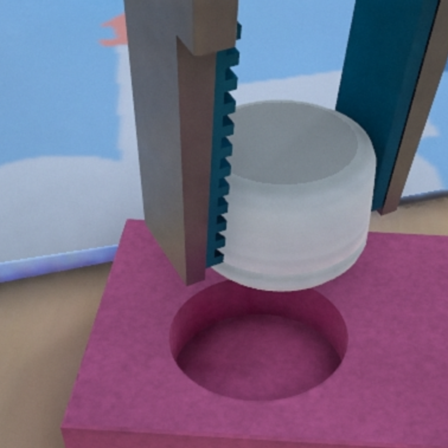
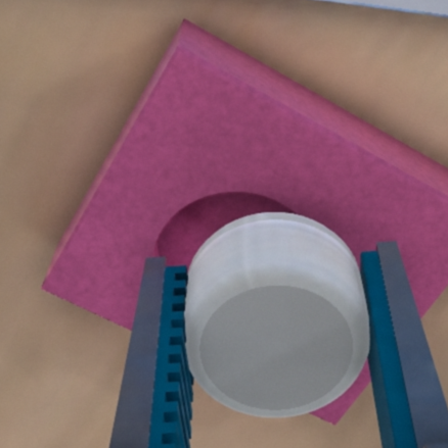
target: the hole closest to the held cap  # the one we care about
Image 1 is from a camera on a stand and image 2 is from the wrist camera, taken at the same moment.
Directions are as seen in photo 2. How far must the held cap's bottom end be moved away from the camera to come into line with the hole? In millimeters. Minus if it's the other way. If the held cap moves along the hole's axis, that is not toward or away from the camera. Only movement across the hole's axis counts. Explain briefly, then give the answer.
Photo 2: leading end at (273,282), hole at (236,266)
Photo 1: leading end at (279,240), hole at (258,333)
Let g be the gap along the axis, d the offset away from photo 2's camera, and s the offset to the right in photo 2
s ≈ 7.4 mm
In photo 2 it looks 2.8 mm out along the axis: 0.51 g + 0.86 d - 0.03 s = 2.8
In photo 1 it looks 17.8 mm out along the axis: 0.72 g - 0.62 d + 0.31 s = 17.8
Solving: g = 16.3 mm, d = -6.1 mm
=> +6.1

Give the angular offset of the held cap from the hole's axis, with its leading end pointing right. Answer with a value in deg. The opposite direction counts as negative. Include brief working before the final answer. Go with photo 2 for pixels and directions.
Leading end at (273,282)
20 mm back along its center line: (276,344)
If it were straight, that would be at (276,343)
The difference has a component of 0.1 px left
At about 5.84 px/mm, that's 0.1 / 5.84 = 0.0 mm
Its tail end leans asin(0.0 / 20) = 0° that way
=> 0
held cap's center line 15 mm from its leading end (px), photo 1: (281,173)
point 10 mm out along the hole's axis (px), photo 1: (258,295)
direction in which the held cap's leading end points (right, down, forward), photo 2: [-0.01, -0.48, 0.88]
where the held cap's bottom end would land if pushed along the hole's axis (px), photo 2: (271,240)
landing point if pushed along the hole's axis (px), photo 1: (277,304)

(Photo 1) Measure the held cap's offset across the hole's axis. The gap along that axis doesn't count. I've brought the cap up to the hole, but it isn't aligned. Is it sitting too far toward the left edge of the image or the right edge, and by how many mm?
The right edge, 3.7 mm
